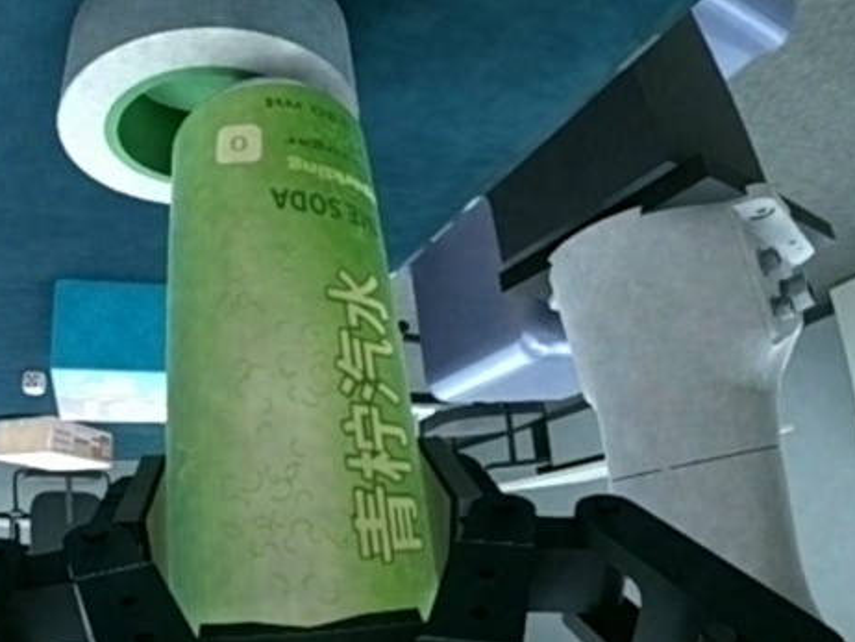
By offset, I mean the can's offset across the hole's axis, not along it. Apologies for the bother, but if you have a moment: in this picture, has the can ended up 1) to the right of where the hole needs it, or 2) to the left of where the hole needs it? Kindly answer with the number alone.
1

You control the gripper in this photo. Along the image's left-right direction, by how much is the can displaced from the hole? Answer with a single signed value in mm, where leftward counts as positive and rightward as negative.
-18 mm

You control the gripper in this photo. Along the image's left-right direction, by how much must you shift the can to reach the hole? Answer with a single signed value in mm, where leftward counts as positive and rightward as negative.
+18 mm

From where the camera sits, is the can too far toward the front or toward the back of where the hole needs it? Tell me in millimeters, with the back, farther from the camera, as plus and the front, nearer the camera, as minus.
-7 mm

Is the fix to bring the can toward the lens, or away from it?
Away from the lens, 7 mm.

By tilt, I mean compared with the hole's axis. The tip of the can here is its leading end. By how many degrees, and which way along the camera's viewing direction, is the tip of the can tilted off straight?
10° away from the camera

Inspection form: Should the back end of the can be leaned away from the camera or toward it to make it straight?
The back end should be leaned 10° away from the camera.

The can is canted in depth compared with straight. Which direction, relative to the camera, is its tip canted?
Away from the camera
